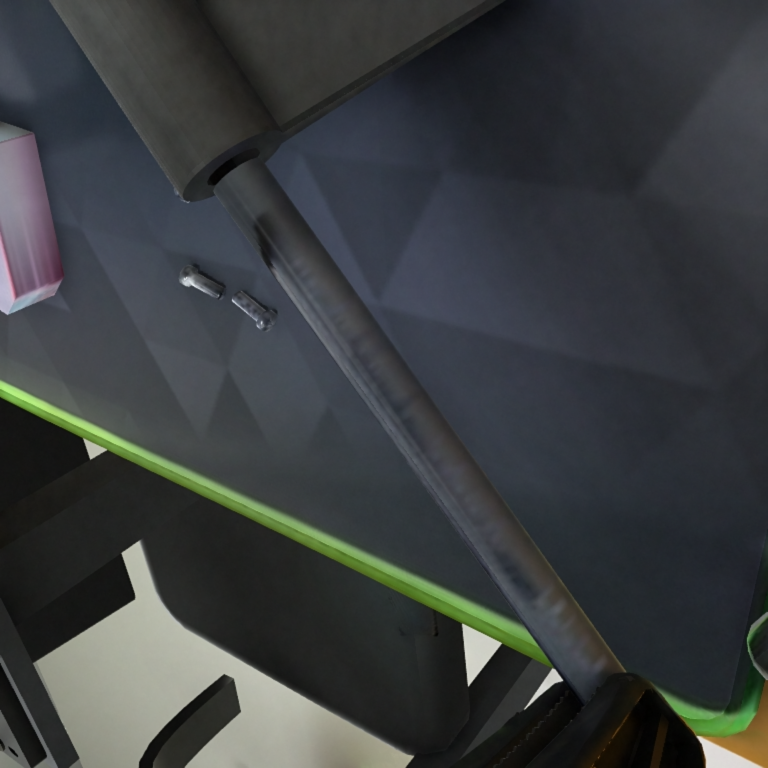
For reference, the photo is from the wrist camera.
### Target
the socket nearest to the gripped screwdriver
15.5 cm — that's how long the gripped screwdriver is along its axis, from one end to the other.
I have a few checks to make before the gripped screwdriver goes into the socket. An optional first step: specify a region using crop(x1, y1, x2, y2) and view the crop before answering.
crop(140, 90, 430, 380)
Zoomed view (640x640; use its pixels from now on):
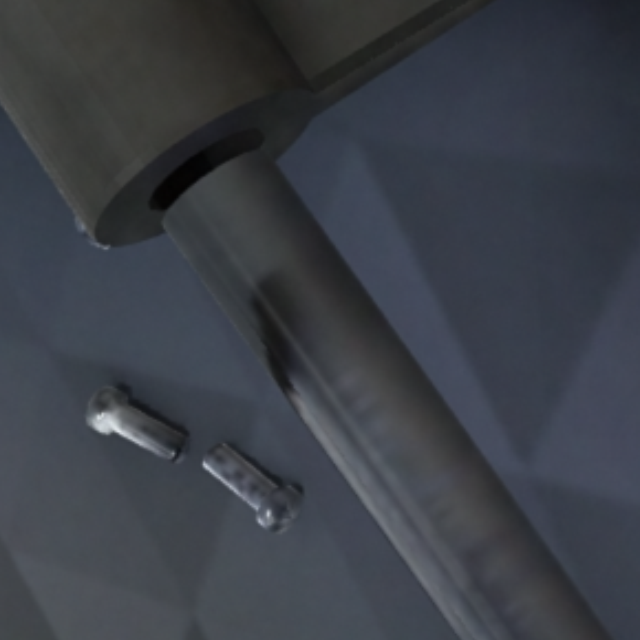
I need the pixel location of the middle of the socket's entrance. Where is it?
(207,170)
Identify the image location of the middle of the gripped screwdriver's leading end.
(215,188)
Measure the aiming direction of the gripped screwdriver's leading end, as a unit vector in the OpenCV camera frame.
[-0.58, -0.81, -0.05]
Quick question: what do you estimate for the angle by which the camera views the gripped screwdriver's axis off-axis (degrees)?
75.4 degrees
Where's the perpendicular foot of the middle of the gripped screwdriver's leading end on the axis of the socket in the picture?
(230,204)
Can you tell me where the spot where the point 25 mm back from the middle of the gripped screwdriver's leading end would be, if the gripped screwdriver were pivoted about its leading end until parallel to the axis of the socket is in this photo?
(464,564)
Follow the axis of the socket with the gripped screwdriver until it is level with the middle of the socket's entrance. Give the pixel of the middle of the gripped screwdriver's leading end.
(190,152)
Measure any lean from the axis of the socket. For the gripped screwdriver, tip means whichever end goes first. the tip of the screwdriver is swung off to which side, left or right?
left
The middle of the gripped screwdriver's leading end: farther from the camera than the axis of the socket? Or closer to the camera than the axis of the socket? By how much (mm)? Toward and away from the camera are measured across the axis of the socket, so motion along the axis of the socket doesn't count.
closer, 5 mm
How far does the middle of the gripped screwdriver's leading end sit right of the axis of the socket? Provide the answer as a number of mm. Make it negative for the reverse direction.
0
